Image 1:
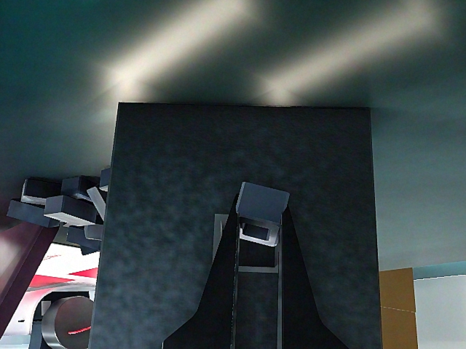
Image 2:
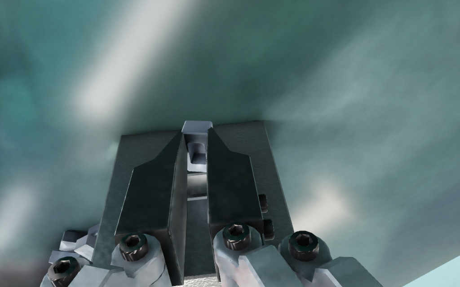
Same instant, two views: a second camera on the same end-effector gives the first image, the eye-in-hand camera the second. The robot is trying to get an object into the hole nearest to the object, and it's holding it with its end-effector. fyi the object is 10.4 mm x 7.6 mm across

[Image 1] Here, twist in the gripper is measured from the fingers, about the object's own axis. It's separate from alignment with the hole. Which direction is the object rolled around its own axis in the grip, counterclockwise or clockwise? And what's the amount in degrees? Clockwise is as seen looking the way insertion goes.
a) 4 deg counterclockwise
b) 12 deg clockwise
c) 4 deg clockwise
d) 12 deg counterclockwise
b

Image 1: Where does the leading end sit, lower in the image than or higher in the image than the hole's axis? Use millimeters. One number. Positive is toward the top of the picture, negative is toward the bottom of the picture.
1.7

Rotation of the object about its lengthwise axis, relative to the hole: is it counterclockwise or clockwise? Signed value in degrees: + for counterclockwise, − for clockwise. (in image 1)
-12

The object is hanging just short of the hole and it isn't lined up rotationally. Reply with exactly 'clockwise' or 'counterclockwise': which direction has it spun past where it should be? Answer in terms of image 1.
clockwise

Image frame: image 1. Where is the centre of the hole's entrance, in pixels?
[248, 242]

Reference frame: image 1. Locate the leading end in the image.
[258, 227]

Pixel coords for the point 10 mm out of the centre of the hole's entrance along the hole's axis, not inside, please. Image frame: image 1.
[249, 234]

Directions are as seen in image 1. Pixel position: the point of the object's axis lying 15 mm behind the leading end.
[261, 209]

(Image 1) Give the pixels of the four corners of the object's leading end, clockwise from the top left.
[241, 208], [282, 218], [275, 247], [233, 237]

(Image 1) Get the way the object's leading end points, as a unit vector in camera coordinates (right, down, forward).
[0.00, 0.36, 0.93]

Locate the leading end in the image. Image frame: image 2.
[202, 166]

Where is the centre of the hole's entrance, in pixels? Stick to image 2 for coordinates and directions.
[199, 185]

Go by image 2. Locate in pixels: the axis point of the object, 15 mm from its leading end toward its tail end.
[197, 136]

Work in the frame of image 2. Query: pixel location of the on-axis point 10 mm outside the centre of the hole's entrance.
[196, 168]

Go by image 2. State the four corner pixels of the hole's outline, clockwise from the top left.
[181, 176], [216, 173], [218, 194], [181, 198]

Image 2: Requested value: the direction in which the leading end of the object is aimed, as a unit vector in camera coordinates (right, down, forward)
[0.06, 0.77, 0.63]

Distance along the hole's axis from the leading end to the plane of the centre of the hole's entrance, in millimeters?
9.3 mm

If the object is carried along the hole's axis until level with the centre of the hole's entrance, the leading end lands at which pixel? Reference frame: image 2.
[204, 181]

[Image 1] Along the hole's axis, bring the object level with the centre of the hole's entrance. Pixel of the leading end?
[257, 236]
